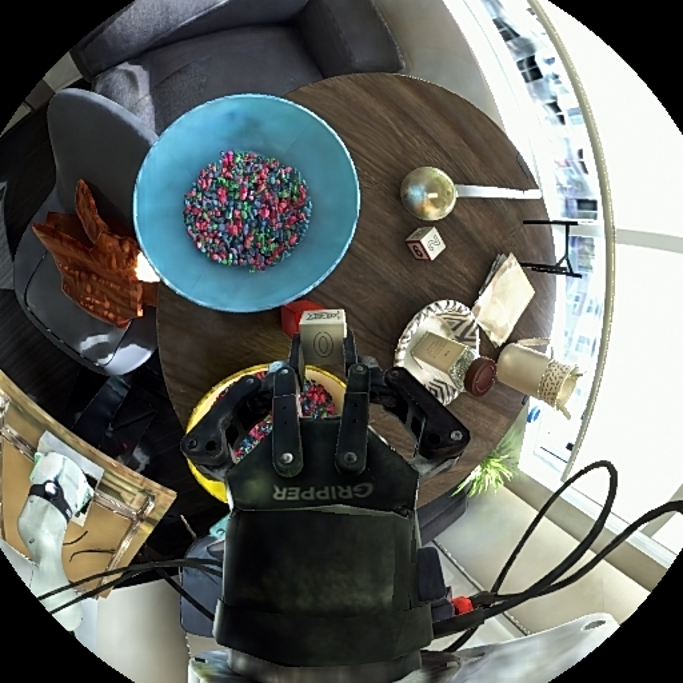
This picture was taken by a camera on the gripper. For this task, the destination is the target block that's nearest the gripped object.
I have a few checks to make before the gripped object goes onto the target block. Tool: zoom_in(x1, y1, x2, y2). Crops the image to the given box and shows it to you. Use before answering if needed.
zoom_in(240, 250, 380, 390)
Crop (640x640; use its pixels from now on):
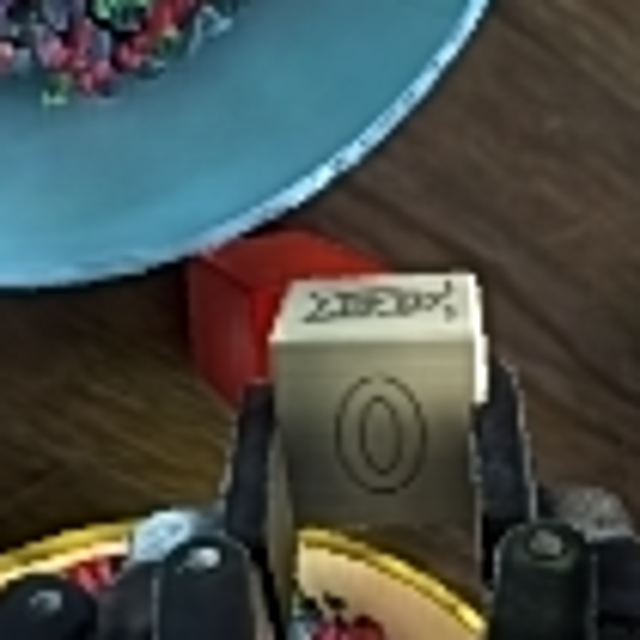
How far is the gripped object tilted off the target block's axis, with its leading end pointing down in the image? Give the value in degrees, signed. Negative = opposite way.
-6
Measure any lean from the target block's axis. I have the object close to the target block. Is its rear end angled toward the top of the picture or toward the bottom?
Bottom
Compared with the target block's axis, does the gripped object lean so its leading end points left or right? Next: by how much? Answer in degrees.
22° right
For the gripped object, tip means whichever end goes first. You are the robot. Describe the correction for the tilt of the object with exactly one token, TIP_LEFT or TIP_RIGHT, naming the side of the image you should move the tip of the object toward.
TIP_LEFT
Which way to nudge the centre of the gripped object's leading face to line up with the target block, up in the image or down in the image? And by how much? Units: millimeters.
5 mm down
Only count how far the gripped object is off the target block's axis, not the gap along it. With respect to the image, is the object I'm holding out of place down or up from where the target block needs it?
up
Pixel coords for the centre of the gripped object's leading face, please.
(386, 362)
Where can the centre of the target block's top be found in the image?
(331, 359)
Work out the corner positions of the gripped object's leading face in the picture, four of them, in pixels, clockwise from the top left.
(288, 279), (474, 270), (480, 441), (303, 449)
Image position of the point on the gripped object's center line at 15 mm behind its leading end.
(383, 396)
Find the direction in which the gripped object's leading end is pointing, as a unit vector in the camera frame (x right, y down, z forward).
[-0.03, -0.39, 0.92]
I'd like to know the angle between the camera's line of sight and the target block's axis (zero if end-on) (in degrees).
23
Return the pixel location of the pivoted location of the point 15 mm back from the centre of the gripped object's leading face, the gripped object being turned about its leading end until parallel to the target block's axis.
(420, 385)
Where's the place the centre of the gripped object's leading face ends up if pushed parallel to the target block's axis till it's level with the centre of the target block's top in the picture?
(338, 330)
